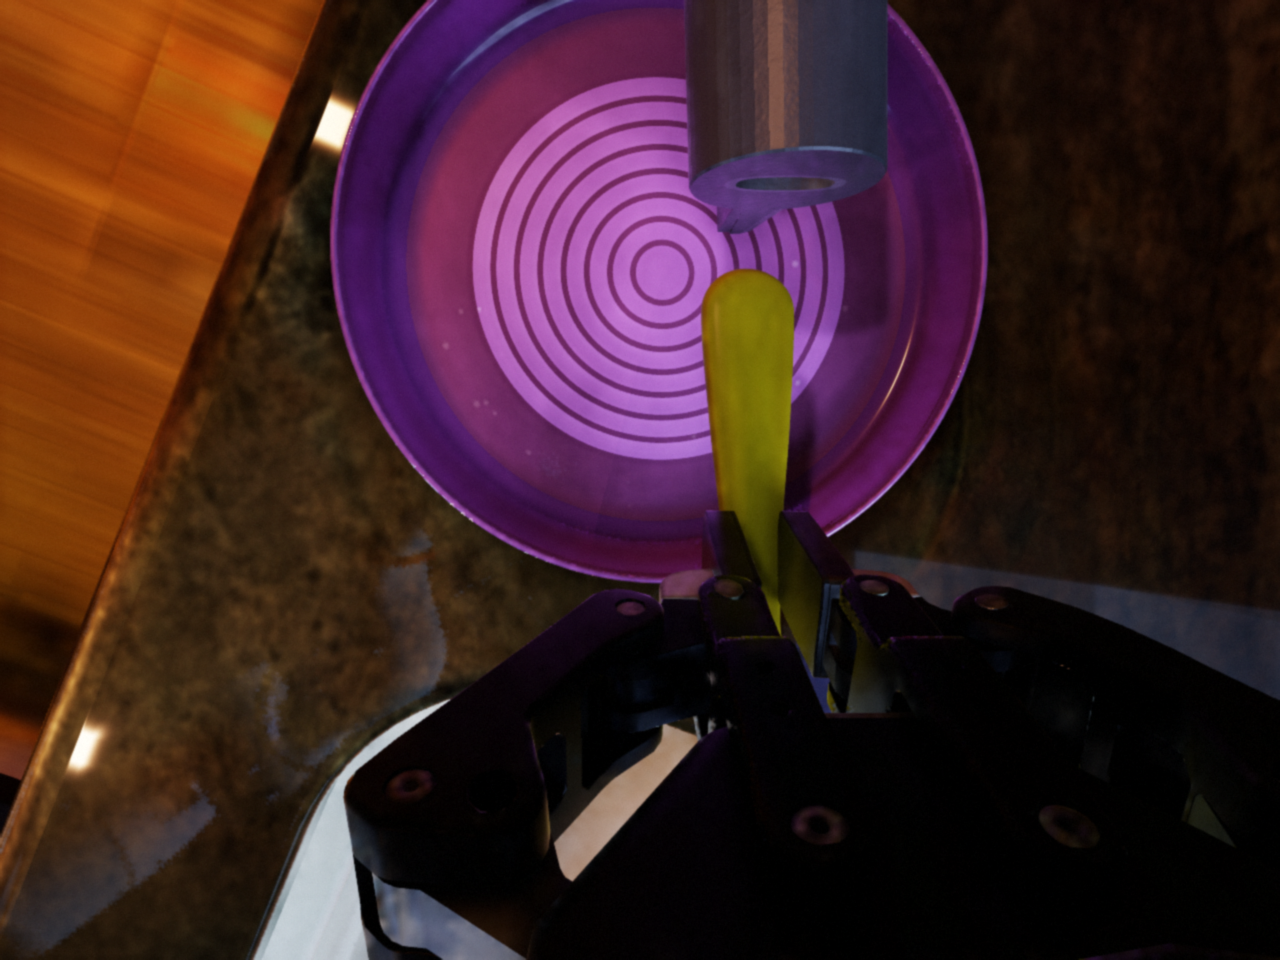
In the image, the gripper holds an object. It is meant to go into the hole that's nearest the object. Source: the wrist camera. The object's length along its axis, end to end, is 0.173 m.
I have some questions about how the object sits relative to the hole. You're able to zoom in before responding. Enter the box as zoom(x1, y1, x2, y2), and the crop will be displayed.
zoom(480, 70, 1040, 630)
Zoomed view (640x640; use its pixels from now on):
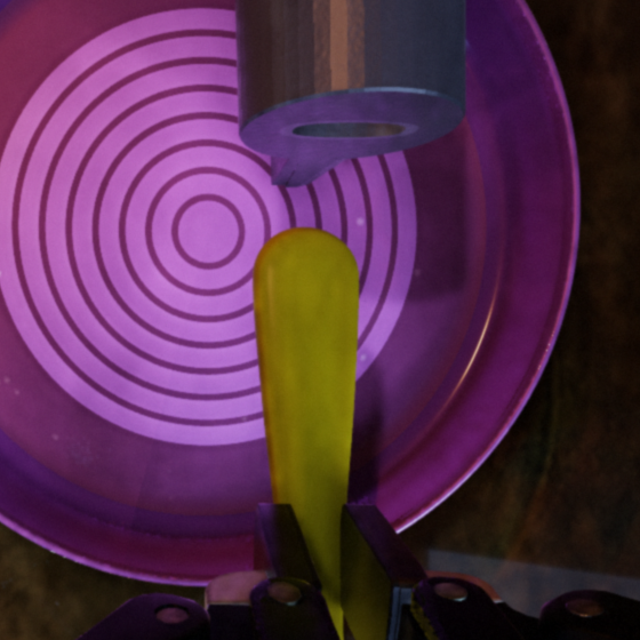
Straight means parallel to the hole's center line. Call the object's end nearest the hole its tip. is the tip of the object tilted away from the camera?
yes
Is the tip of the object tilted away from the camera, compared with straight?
Yes
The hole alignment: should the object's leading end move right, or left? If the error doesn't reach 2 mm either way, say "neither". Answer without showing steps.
right
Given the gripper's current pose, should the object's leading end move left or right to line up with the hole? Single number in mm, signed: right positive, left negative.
9.6
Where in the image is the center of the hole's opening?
(349, 130)
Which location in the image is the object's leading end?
(304, 227)
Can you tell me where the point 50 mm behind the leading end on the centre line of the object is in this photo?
(307, 460)
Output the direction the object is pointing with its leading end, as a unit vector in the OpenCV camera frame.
[-0.01, -1.00, 0.02]
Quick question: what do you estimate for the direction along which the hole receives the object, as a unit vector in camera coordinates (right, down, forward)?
[-0.03, -0.99, -0.10]
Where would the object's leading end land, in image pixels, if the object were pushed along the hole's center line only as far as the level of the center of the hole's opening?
(303, 134)
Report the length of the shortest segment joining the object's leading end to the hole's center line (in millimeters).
9.6 mm
